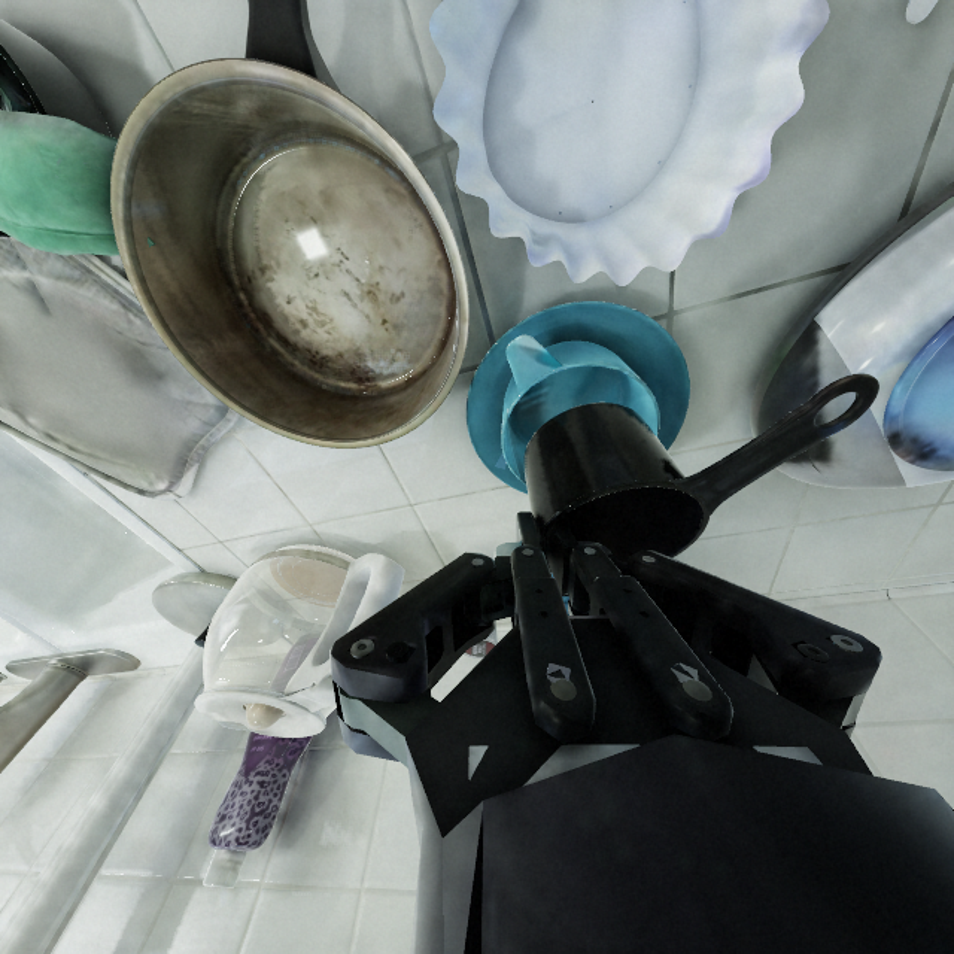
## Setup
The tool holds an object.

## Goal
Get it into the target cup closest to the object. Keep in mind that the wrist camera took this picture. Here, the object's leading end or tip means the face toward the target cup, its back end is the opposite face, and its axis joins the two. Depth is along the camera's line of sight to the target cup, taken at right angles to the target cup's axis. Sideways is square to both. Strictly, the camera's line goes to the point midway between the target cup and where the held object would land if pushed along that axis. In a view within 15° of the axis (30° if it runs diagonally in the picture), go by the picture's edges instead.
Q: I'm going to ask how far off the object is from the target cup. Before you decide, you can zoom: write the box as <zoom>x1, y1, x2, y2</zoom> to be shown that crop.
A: <zoom>480, 290, 750, 560</zoom>
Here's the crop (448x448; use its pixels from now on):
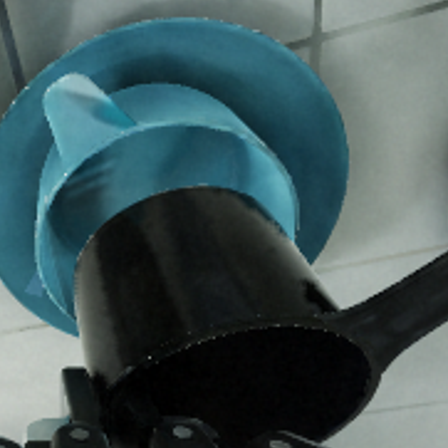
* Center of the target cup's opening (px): (163, 246)
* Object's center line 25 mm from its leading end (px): (193, 319)
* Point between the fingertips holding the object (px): (95, 398)
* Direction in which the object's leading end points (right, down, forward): [-0.07, -0.72, 0.69]
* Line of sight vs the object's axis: 46°
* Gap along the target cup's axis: 14.8 mm
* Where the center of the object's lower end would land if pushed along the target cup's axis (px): (163, 243)
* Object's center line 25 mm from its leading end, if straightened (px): (186, 311)
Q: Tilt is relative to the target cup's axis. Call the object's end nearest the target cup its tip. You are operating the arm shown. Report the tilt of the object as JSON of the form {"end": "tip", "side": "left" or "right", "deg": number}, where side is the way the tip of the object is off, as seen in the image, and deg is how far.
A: {"end": "tip", "side": "left", "deg": 2}
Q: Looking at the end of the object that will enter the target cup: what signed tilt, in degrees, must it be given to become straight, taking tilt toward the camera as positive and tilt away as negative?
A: -10°
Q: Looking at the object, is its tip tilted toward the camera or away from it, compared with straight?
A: toward
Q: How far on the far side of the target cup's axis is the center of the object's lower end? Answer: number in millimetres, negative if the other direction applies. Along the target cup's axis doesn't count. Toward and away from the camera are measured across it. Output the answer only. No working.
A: -1.2
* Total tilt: 10°
